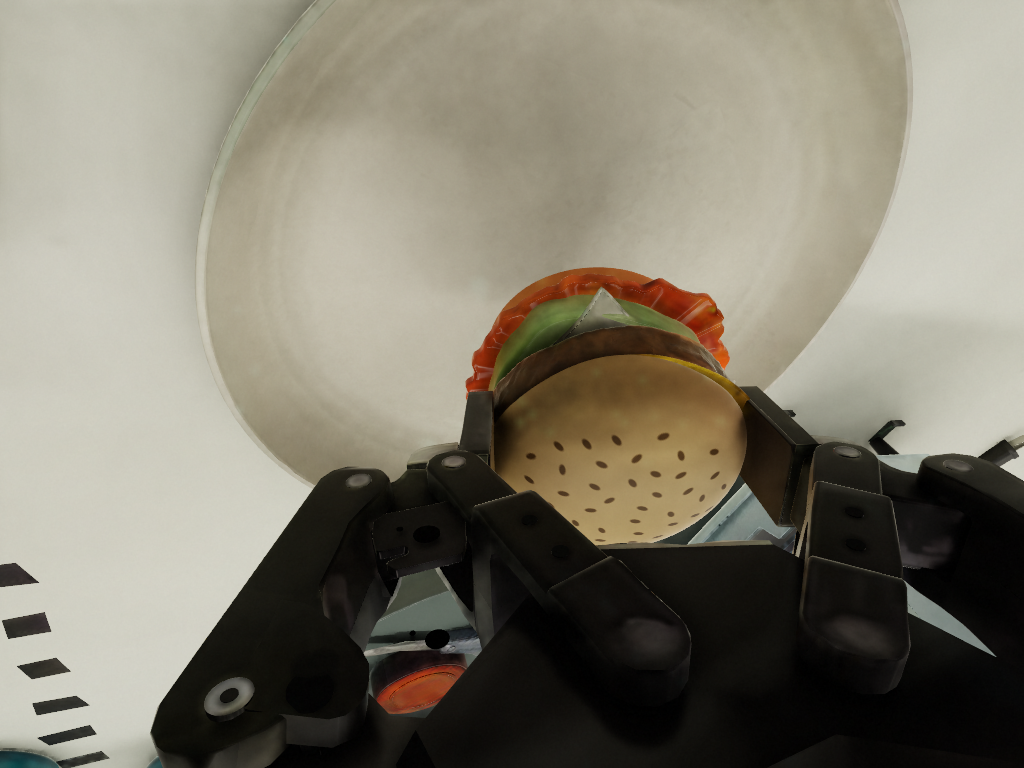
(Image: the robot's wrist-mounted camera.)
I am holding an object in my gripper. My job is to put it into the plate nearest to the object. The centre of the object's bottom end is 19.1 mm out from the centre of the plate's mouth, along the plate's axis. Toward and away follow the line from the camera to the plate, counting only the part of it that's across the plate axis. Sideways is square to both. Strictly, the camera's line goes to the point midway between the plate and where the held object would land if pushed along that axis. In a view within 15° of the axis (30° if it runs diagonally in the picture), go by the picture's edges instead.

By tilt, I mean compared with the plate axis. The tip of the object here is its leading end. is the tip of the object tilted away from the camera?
yes

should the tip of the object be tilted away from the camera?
no

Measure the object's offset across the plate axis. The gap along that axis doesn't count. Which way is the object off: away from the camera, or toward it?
toward
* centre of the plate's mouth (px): (588, 319)
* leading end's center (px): (591, 354)
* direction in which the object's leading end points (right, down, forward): [-0.02, -0.67, 0.74]
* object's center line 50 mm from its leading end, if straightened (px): (664, 471)
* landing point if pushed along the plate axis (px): (569, 319)
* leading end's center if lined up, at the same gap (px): (611, 353)
